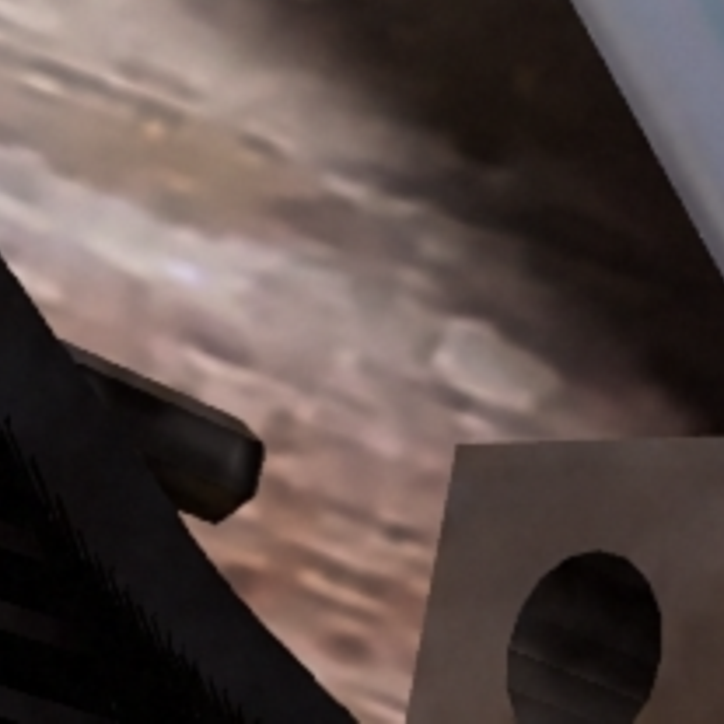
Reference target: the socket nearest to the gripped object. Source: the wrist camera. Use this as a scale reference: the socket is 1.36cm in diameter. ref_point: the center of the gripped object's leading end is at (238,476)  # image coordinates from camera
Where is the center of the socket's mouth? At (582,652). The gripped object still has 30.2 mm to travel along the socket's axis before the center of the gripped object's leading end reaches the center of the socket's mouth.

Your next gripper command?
Swing the gripped object's back end 2 degrees nearer to the camera, pivoting on its leading end. Move the gripped object 2.0 mm toward the bottom of the picture and 1.6 mm nearer to the camera. Then guide it straight in.
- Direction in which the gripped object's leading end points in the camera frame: [0.77, 0.43, 0.46]
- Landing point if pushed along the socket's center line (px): (575,616)
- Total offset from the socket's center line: 2.5 mm
